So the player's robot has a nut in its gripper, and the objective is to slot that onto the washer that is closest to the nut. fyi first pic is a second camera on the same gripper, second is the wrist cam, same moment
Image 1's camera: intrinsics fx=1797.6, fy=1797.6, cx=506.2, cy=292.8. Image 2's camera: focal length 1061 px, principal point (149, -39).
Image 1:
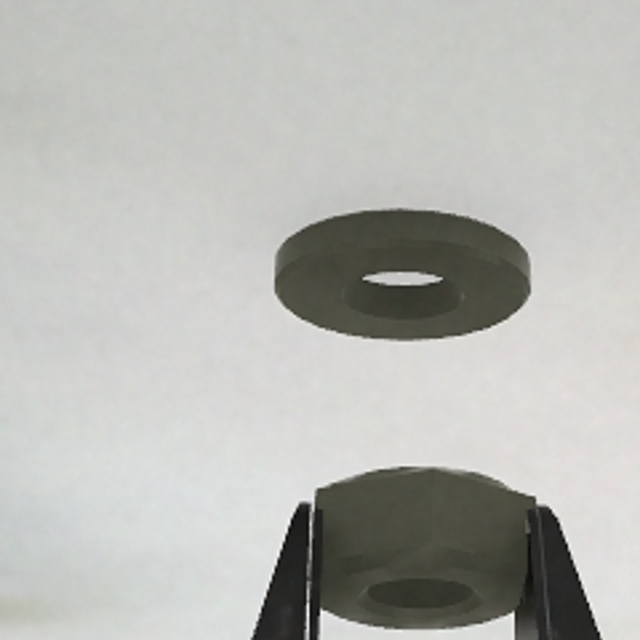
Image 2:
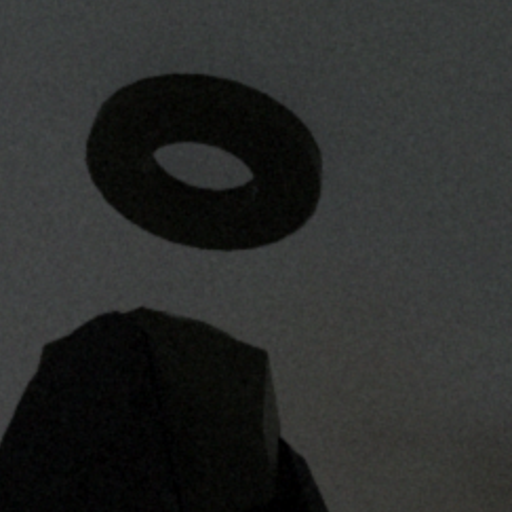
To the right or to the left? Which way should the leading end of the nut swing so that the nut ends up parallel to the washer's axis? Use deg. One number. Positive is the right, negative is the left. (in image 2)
3
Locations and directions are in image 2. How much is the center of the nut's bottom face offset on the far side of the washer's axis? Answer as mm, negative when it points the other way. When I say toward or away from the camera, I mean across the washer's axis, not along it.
1.6
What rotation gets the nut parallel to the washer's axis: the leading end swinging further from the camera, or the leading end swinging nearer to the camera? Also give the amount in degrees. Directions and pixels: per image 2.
4 degrees nearer
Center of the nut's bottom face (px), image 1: (421, 503)
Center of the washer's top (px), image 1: (402, 296)
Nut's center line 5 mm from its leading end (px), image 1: (420, 577)
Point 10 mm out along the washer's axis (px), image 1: (400, 436)
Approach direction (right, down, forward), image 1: [-0.01, -0.92, 0.38]
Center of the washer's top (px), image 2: (199, 180)
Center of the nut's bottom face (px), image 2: (165, 374)
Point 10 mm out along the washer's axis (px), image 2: (173, 300)
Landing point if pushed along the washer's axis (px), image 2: (203, 195)
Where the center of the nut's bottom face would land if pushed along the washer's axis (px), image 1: (422, 301)
